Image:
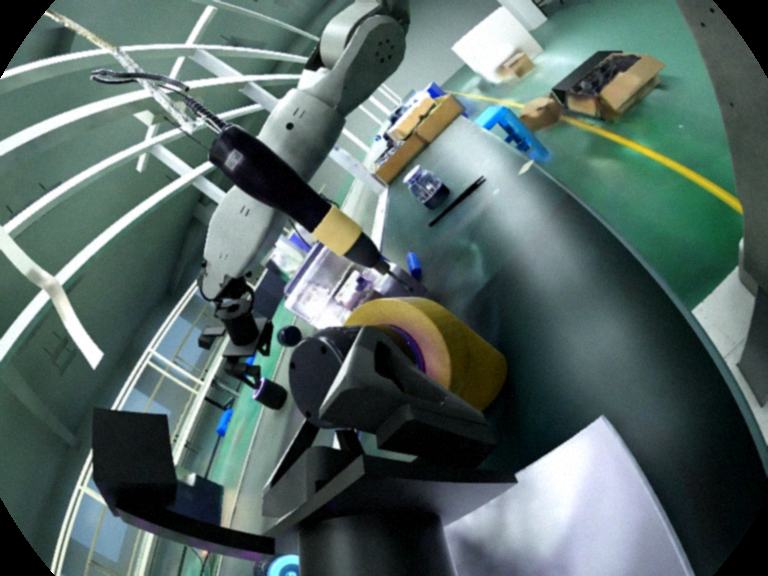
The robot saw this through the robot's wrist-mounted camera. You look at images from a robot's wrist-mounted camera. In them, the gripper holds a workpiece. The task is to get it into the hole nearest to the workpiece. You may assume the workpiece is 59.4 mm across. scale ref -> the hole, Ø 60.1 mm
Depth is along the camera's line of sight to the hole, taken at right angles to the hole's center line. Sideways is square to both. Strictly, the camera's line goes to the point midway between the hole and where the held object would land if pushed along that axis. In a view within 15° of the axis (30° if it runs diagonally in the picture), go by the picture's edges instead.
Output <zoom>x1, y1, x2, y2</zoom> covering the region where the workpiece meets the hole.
<zoom>290, 290, 480, 480</zoom>
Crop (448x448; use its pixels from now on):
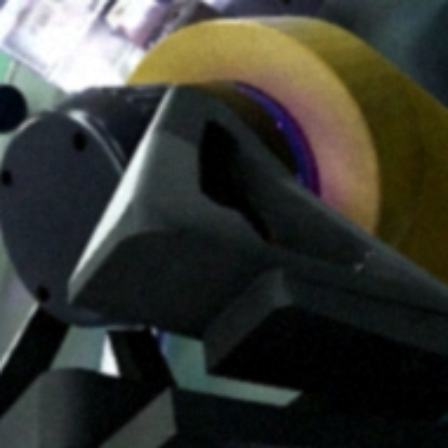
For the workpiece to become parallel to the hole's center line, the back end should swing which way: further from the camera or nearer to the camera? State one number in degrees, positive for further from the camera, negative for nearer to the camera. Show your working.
If it were straight, the workpiece would be seen about 36° from end-on
It's seen about 37° from end-on
Its back end leans 37 - 36 = 1° further from the camera, so its leading end points nearer to the camera
Final answer: -1
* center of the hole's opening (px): [227, 180]
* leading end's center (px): [226, 179]
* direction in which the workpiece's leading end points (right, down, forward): [0.58, 0.05, 0.81]
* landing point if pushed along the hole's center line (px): [230, 177]
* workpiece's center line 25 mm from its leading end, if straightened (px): [174, 199]
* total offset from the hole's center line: 1.4 mm
